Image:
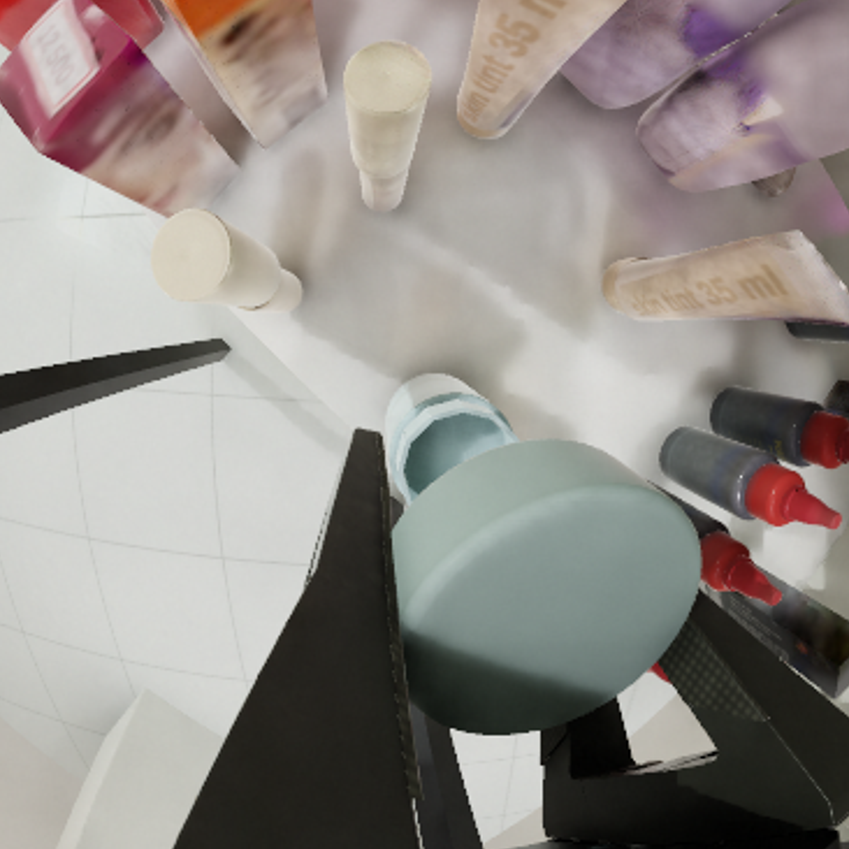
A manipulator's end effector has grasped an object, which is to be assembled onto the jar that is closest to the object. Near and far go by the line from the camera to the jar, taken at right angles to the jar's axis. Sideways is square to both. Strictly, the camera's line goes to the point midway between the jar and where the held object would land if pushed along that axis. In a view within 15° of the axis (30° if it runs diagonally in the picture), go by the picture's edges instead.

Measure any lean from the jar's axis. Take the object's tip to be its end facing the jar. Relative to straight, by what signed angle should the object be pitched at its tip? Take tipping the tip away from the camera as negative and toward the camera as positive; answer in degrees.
-9.2°

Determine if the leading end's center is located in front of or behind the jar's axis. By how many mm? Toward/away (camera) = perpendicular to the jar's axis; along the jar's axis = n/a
In front, 7.5 mm

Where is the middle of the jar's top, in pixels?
(462,471)

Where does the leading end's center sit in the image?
(521,567)

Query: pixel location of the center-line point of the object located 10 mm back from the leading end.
(549,609)

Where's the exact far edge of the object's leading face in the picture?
(567,638)

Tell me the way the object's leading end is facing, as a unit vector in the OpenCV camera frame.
[-0.34, -0.24, 0.91]

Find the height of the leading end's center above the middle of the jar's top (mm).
67.1 mm

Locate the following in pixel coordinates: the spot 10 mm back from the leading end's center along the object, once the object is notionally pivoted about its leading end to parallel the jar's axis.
(544,602)

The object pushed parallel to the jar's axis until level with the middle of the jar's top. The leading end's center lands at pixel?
(449,448)

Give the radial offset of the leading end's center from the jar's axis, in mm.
7.5 mm
